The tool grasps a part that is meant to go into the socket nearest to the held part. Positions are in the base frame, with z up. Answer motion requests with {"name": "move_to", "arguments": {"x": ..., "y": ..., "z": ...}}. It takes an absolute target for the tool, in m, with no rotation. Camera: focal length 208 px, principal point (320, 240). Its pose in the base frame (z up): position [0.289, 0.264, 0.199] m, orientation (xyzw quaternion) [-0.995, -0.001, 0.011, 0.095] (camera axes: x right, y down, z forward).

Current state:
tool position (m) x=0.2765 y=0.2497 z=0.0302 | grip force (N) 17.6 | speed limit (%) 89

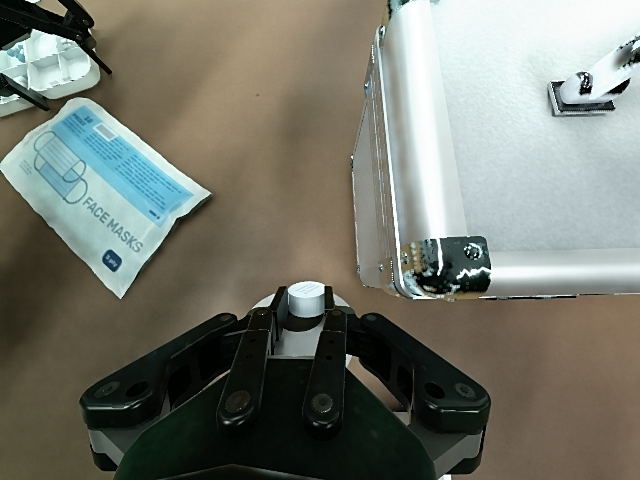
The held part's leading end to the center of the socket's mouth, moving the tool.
{"name": "move_to", "arguments": {"x": 0.2698, "y": 0.2425, "z": 0.0246}}
